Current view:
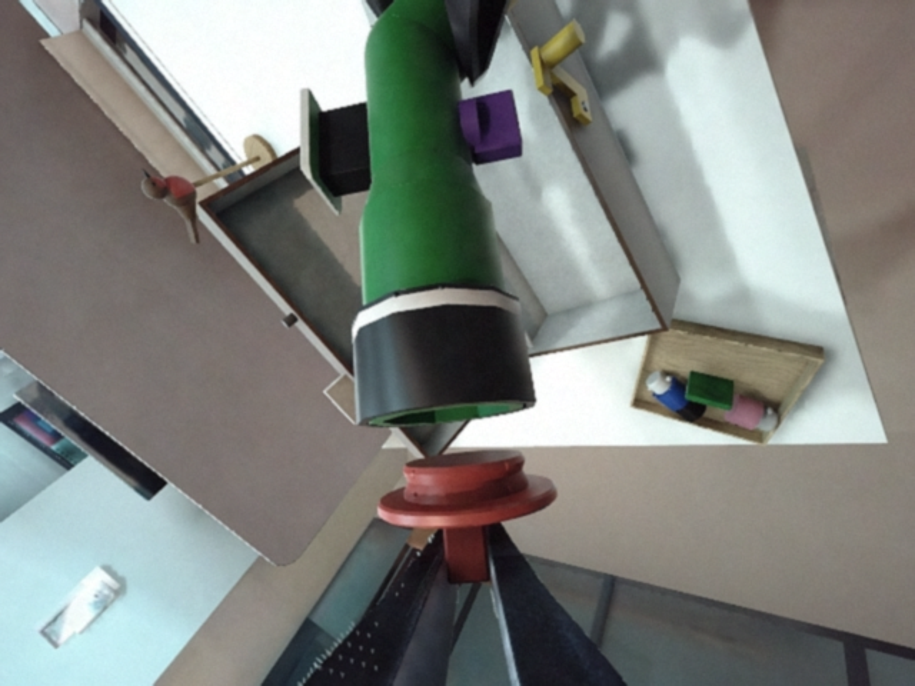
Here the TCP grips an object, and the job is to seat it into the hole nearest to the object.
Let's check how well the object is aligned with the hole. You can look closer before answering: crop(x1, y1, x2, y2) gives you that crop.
crop(350, 350, 610, 610)
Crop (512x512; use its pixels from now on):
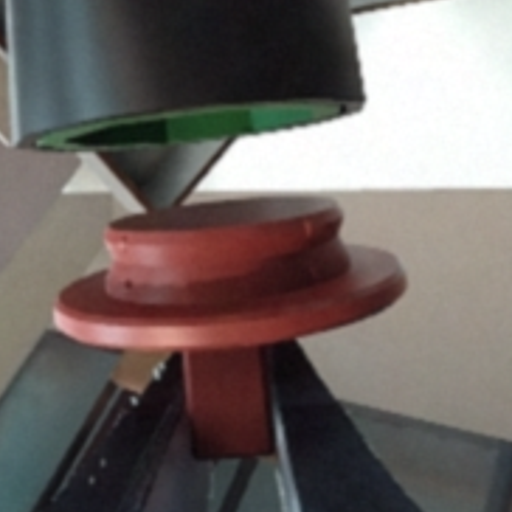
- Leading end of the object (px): (222, 211)
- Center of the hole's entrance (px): (192, 129)
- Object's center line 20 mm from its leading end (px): (235, 336)
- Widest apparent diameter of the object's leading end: 241 px
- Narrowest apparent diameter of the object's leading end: 29 px
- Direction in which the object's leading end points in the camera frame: [-0.10, -0.98, 0.17]
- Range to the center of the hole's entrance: 13.7 cm
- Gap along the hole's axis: 14 mm
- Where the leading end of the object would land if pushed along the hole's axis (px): (213, 127)
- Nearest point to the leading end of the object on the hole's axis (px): (201, 214)
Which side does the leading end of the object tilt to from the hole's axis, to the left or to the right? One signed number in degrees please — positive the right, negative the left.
1
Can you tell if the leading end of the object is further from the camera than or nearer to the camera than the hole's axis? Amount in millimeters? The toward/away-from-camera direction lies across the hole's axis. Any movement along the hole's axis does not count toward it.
Can't tell exactly from this view: probably between 18 mm nearer and 3 mm further. I'd look again from closer, or from another side.
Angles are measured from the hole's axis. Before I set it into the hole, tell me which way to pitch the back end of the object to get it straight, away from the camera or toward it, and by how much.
Toward the camera by 6°
